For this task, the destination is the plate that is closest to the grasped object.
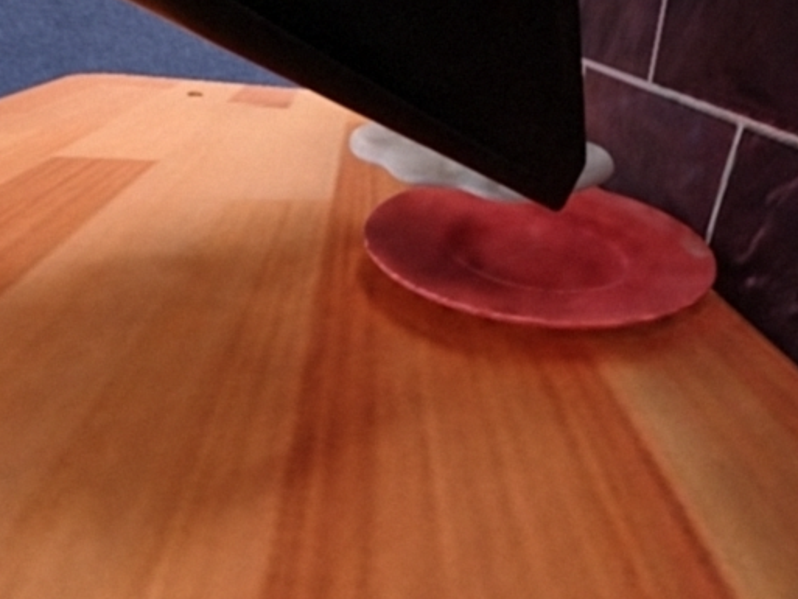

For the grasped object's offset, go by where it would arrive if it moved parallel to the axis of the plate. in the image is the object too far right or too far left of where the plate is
too far left
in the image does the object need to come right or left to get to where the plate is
right
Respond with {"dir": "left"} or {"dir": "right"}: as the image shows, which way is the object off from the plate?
{"dir": "left"}
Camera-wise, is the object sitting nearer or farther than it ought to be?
nearer
